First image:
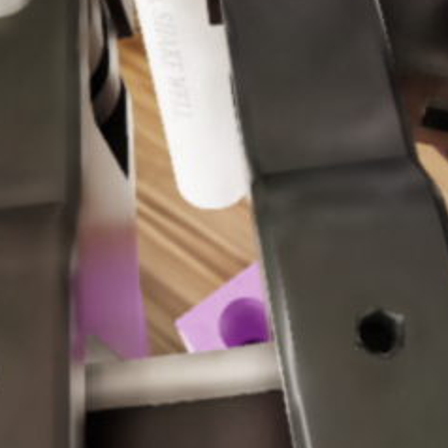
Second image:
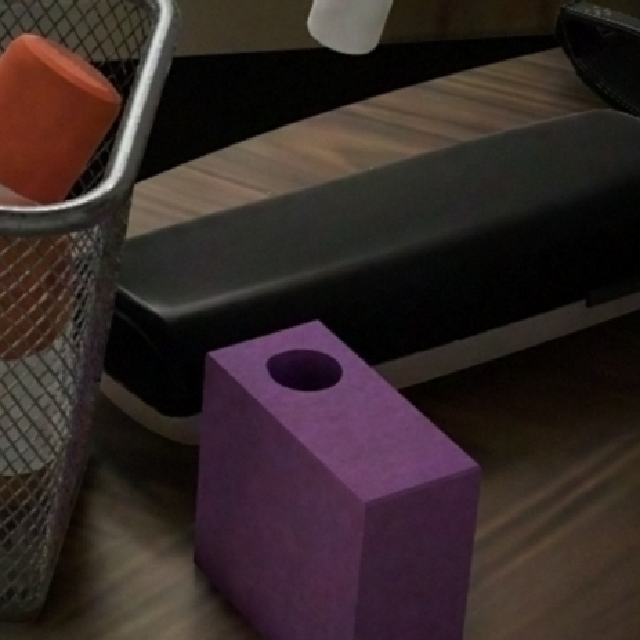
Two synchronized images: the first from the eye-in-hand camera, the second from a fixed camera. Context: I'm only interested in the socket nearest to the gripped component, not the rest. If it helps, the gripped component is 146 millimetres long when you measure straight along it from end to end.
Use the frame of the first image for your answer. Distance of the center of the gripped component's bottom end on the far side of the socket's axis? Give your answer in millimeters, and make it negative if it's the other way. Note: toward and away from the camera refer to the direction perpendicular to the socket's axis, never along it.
1.8
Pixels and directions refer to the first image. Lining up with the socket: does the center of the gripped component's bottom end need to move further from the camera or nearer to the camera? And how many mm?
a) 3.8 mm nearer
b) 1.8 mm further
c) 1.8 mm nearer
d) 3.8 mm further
c
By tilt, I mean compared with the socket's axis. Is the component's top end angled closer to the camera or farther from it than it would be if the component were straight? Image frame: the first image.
It's angled farther from the camera.
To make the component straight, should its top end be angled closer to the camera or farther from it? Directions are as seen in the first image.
It should be angled closer to the camera.
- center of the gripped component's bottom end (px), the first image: (214, 182)
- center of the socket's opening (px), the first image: (247, 326)
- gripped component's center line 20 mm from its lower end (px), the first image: (201, 105)
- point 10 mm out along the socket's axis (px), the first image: (243, 313)
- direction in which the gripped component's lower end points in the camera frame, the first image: [0.15, 0.75, 0.64]
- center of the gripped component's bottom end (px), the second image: (341, 36)
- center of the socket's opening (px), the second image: (304, 369)
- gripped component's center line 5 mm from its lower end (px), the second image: (348, 14)
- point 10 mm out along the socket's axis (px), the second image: (307, 328)
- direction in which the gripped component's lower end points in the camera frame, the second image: [-0.25, 0.79, 0.55]
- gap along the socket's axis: 75.7 mm
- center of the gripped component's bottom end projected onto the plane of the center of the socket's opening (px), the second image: (313, 372)
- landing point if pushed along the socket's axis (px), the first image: (249, 318)
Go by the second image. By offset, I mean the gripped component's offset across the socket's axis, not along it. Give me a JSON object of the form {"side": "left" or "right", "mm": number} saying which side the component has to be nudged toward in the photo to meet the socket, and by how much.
{"side": "left", "mm": 2.0}
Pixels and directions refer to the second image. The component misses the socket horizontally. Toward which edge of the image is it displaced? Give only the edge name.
right
